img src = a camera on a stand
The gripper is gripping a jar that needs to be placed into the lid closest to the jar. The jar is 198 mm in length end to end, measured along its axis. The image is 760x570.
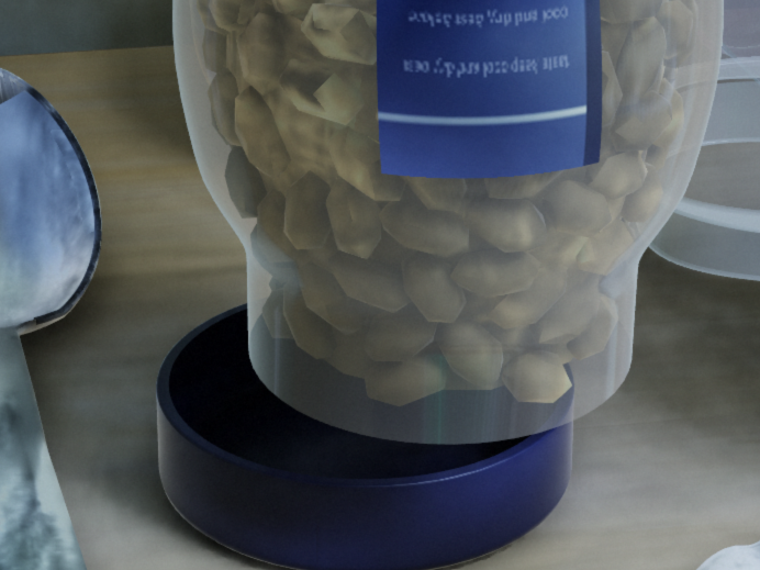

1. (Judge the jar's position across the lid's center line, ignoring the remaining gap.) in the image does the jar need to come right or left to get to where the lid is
left
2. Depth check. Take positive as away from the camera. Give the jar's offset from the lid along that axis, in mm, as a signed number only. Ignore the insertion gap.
+6
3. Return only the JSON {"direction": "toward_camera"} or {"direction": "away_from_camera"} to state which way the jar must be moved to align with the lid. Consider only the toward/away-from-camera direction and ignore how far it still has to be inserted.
{"direction": "toward_camera"}
